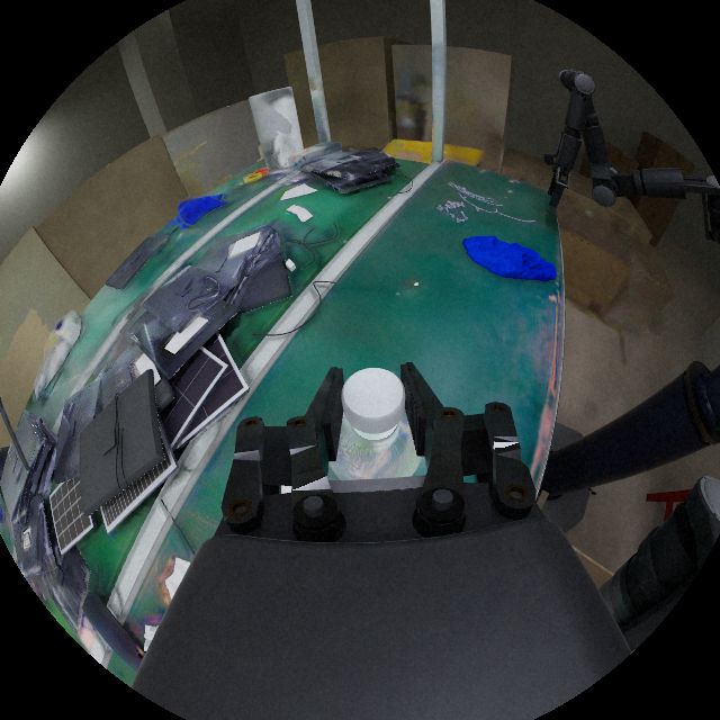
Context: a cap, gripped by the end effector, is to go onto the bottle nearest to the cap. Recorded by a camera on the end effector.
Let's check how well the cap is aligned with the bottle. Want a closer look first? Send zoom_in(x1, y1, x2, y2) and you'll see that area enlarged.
zoom_in(300, 360, 420, 480)
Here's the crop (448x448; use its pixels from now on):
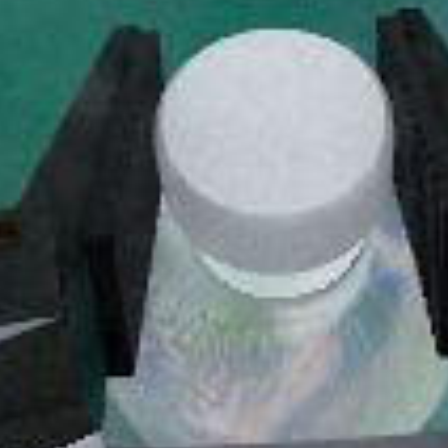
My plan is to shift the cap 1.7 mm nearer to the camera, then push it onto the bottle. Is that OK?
No. Tilt the cap's top 9° nearer to the camera, pivoting on its leading end. Then make that move, and slide it straight on.
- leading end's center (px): [276, 174]
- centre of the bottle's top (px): [279, 213]
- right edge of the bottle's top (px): [368, 203]
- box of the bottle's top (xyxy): [191, 133, 367, 297]
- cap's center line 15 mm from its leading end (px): [273, 124]
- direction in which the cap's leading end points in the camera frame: [0.07, 0.63, 0.77]
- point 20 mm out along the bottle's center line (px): [274, 170]
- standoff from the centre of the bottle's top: 13.7 mm
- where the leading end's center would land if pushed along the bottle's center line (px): [279, 203]
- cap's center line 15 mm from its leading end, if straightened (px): [272, 138]
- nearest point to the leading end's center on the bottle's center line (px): [276, 184]
